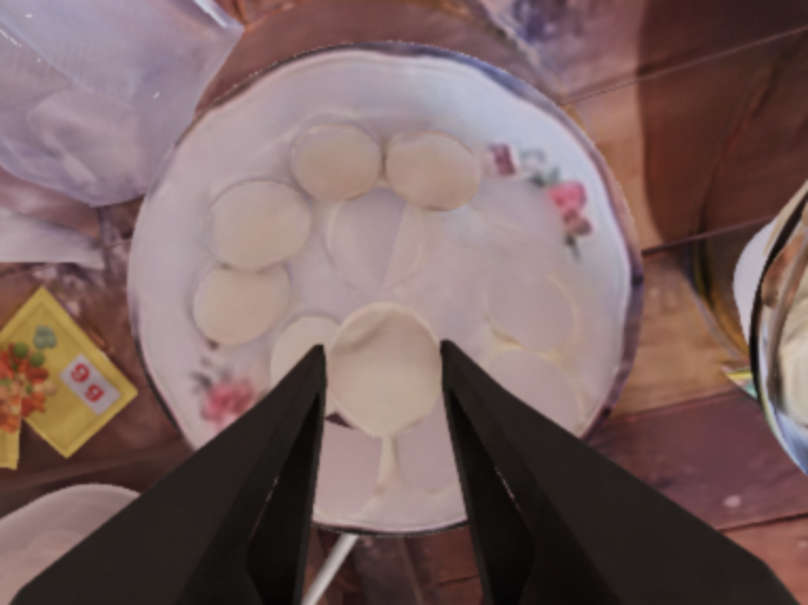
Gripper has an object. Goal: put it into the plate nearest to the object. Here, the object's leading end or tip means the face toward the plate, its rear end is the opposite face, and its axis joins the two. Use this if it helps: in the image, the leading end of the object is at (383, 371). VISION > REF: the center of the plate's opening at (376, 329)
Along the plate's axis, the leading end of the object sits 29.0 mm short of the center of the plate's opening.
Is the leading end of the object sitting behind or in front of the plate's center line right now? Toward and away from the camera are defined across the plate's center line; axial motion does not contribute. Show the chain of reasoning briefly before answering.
Leading end at (383, 371), plate at (376, 329)
Gap along the axis ≈ 29.0 mm
Pushed straight in, it lands at (385, 338)
Its miss has a component of 8.3 px away from the viewer
Scale that way ≈ 2.15 px/mm
Offset = 8.3 / 2.15 = 3.9 mm
So: Behind
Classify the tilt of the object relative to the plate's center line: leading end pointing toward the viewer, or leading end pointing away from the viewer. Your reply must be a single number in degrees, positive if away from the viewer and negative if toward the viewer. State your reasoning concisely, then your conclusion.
If it were straight, the object would be seen about 28° from end-on
It's seen about 47° from end-on
Its rear end leans 47 - 28 = 19° away from the viewer, so its leading end points toward the viewer
So: -19
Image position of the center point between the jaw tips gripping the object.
(382, 355)
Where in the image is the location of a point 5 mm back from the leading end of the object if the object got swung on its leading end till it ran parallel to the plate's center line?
(383, 378)
